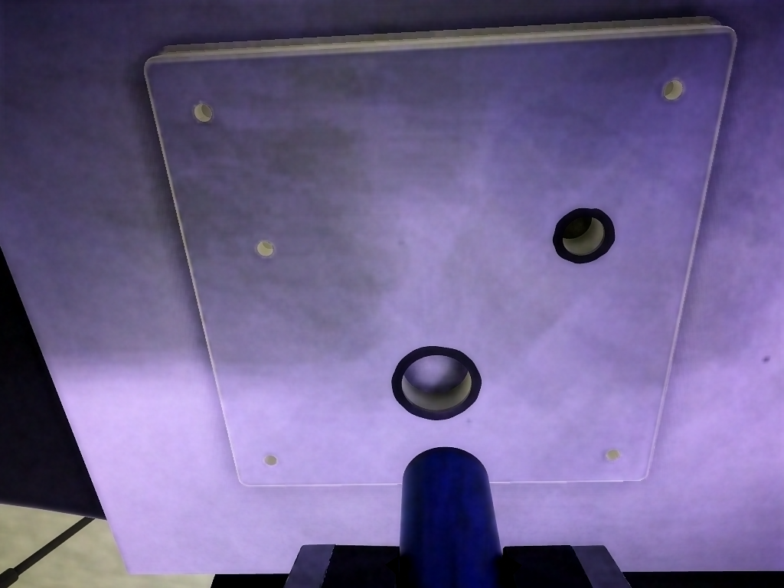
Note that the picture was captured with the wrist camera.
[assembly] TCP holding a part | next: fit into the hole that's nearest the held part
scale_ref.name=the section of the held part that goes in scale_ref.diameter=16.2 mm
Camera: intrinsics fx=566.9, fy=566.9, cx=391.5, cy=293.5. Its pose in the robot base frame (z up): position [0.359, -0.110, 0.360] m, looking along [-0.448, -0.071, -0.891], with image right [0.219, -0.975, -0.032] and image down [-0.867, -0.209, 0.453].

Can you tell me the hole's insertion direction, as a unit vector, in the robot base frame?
[0.00, 0.00, -1.00]
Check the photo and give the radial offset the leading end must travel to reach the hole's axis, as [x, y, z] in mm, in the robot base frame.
[-3.0, -0.4, 0.0]
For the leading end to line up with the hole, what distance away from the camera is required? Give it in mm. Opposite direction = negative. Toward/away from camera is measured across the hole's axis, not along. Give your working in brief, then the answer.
Leading end at x=445, y=481, hole at x=436, y=384
Gap along the axis ≈ 34.9 mm
Pushed straight in, it lands at x=437, y=374
Its miss has a component of 10.0 px nearer to the camera
Scale that way ≈ 3.37 px/mm
Offset = 10.0 / 3.37 = 3.0 mm
=> 3.0
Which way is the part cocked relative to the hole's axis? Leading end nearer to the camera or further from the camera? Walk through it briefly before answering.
If it were straight, the part would be seen about 45° from end-on
It's seen about 38° from end-on
Its tail end leans 45 - 38 = 7° nearer to the camera, so its leading end points further from the camera
=> further
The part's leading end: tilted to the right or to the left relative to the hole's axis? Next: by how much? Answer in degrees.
right, 1 degree
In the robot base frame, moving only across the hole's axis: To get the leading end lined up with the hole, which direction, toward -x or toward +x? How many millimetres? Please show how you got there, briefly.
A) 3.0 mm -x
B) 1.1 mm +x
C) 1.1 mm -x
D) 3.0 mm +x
Move to the right ≈ -0.5 mm, along [0.31, -0.95, 0.00]
Move further from the camera ≈ 3.0 mm, along [-0.95, -0.31, 0.00]
x: -0.5 × 0.31 + 3.0 × -0.95 = -3.0 mm
=> A
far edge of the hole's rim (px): x=438, y=412
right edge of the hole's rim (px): x=471, y=382
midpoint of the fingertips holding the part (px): x=451, y=585
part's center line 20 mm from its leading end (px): x=450, y=565
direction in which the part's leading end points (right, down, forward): [0.05, -0.33, 0.94]
